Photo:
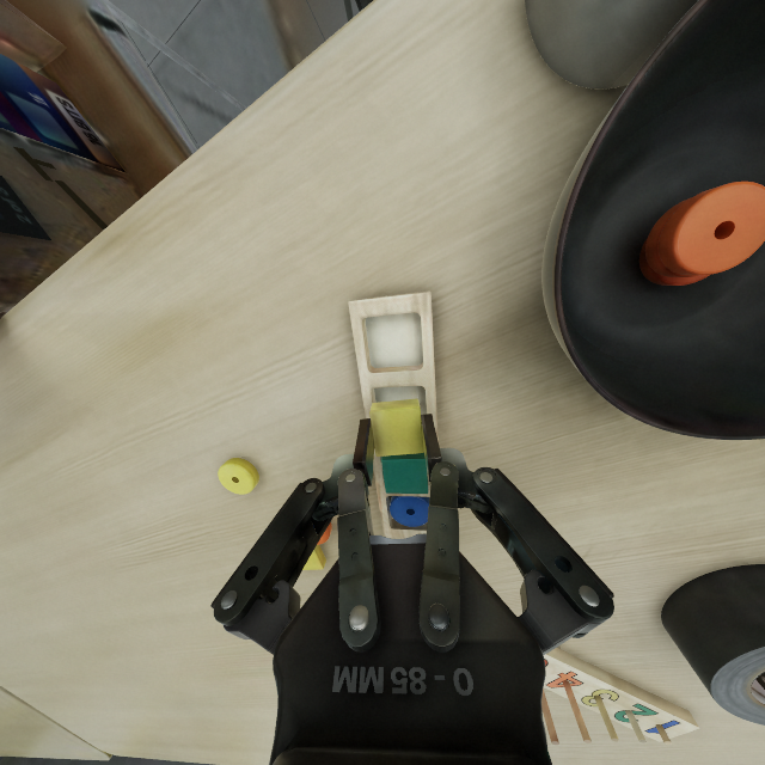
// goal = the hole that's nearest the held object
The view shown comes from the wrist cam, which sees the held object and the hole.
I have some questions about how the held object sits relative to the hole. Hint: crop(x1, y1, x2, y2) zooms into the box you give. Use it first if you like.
crop(340, 350, 460, 470)
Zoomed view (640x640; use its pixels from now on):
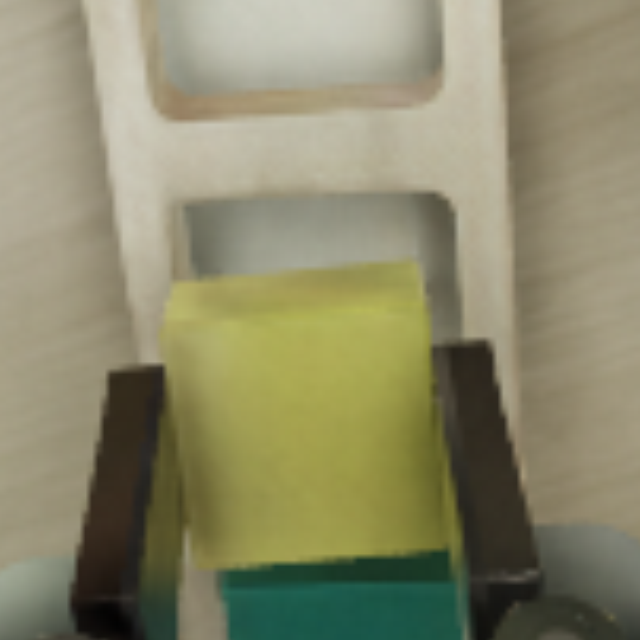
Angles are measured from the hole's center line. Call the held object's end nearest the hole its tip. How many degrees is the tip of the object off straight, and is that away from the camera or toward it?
6°, away from the camera
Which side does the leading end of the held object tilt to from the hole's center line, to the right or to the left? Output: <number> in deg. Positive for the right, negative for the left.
-4
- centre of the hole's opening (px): [319, 326]
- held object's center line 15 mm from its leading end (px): [306, 436]
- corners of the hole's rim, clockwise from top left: [163, 203], [455, 188], [470, 444], [197, 450]
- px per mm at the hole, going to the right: 7.1
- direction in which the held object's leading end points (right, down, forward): [0.06, -0.28, 0.96]
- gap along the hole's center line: 15 mm
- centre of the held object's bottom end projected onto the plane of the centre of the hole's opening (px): [317, 328]
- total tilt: 7°
